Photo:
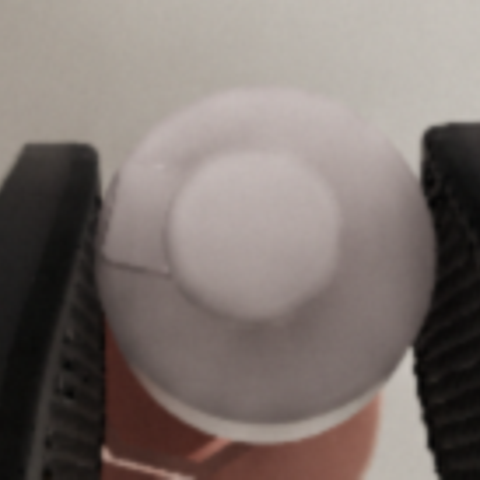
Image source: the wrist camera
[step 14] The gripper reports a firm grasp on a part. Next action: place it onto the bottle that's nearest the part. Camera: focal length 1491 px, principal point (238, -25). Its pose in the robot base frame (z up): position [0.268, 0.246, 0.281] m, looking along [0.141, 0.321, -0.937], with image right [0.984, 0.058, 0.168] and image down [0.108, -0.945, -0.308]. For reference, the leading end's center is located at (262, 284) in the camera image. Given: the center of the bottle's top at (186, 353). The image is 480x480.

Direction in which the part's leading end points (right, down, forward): [0.00, 0.39, 0.92]
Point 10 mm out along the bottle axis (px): (203, 344)
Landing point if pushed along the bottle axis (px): (249, 292)
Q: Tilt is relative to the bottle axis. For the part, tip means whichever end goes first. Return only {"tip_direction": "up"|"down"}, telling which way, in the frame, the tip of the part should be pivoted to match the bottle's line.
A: {"tip_direction": "up"}
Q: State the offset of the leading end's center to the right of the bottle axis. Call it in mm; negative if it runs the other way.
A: +5.5
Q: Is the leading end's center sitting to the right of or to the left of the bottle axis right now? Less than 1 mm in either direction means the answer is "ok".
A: Right
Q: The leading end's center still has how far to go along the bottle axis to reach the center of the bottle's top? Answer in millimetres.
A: Can't tell exactly from nearly end-on: about 0 to 11 mm. A look from the side would settle it.
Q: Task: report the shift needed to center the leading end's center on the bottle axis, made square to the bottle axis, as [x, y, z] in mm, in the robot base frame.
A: [-5.2, -5.5, 0.0]
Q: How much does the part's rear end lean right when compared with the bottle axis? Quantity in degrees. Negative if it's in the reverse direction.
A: -10
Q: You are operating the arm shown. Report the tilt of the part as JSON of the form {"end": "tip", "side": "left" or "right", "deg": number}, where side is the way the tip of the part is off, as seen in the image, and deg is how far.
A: {"end": "tip", "side": "right", "deg": 10}
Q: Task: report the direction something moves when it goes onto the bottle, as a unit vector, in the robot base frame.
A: [0.00, 0.00, -1.00]
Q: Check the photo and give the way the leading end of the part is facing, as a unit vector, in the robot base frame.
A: [0.17, -0.08, -0.98]
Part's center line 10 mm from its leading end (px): (264, 257)
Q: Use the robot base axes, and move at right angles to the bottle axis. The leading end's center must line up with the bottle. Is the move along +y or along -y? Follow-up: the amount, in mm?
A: 5.5 mm -y
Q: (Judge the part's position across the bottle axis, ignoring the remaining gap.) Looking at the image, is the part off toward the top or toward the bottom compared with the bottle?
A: It's off toward the top of the image.
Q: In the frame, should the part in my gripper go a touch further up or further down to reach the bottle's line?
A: down
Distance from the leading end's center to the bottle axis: 7.6 mm
